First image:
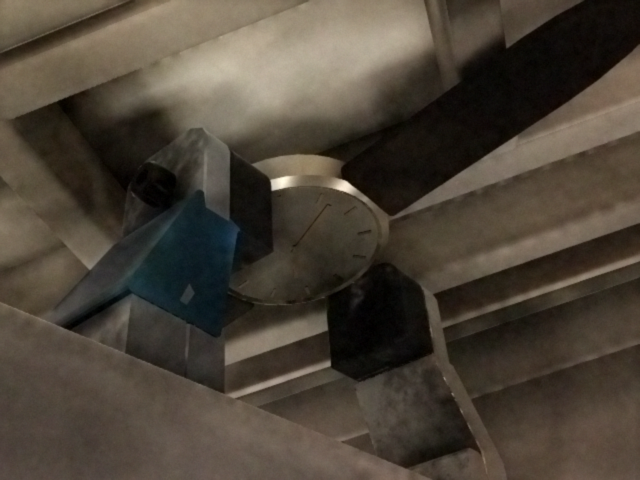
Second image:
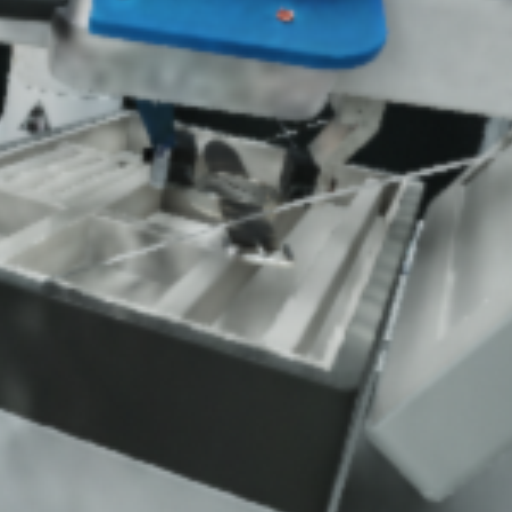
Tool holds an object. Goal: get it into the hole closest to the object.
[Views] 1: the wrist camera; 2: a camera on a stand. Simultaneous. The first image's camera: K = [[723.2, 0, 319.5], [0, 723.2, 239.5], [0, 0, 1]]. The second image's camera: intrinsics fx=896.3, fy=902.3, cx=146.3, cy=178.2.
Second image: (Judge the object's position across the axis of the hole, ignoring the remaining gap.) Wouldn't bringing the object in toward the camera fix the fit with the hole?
No
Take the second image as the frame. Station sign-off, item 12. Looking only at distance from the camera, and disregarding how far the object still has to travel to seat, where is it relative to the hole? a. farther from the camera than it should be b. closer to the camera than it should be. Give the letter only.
b
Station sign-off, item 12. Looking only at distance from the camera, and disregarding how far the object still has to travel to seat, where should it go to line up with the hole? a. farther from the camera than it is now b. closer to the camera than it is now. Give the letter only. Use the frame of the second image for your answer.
a
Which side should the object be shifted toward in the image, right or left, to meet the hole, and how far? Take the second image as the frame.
Left, 15.3 mm
